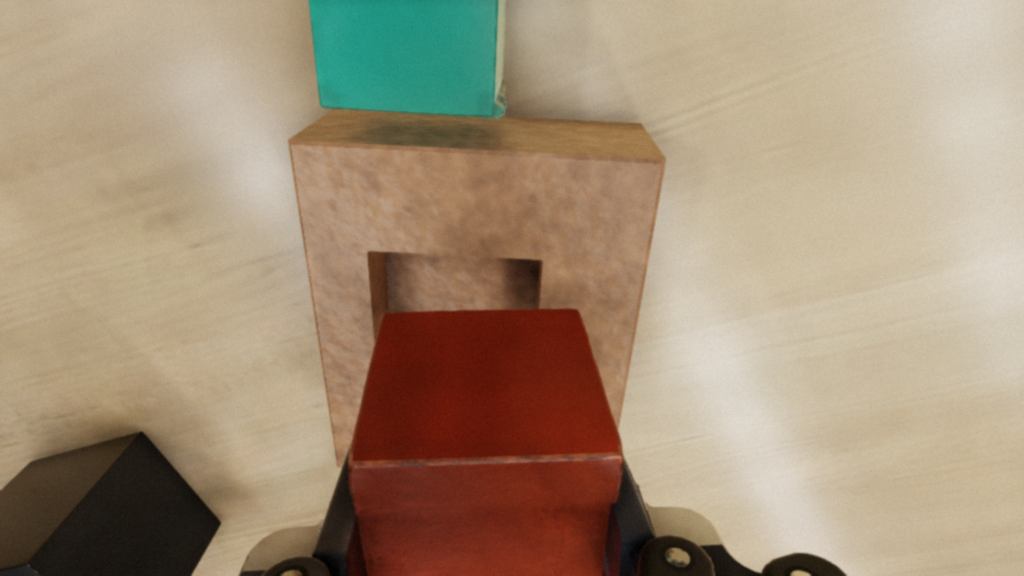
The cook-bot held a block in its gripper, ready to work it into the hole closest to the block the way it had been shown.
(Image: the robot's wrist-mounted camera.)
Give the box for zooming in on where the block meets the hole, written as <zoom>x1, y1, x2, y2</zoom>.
<zoom>200, 36, 740, 576</zoom>
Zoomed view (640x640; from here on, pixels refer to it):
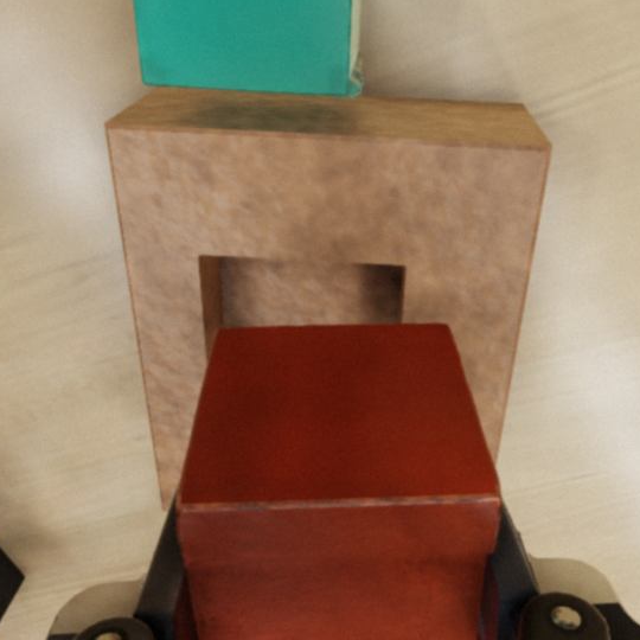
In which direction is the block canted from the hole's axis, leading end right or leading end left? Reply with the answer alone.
left
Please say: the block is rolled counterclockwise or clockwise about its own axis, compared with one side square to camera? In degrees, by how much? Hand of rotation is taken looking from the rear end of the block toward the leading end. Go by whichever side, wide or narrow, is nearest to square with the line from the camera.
0°
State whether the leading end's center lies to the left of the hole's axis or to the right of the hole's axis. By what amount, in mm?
right, 10.9 mm
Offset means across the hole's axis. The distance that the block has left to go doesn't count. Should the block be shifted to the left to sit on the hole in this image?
Yes
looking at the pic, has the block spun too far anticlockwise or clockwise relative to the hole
anticlockwise
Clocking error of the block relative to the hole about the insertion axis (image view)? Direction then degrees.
CCW 2 deg
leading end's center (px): [334, 413]
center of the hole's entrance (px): [302, 346]
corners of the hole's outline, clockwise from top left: [196, 254], [406, 265], [394, 427], [211, 417]
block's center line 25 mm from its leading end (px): [336, 494]
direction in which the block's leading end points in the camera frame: [-0.06, -0.50, 0.87]
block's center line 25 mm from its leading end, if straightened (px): [324, 492]
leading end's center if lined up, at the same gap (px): [288, 405]
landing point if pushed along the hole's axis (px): [342, 354]
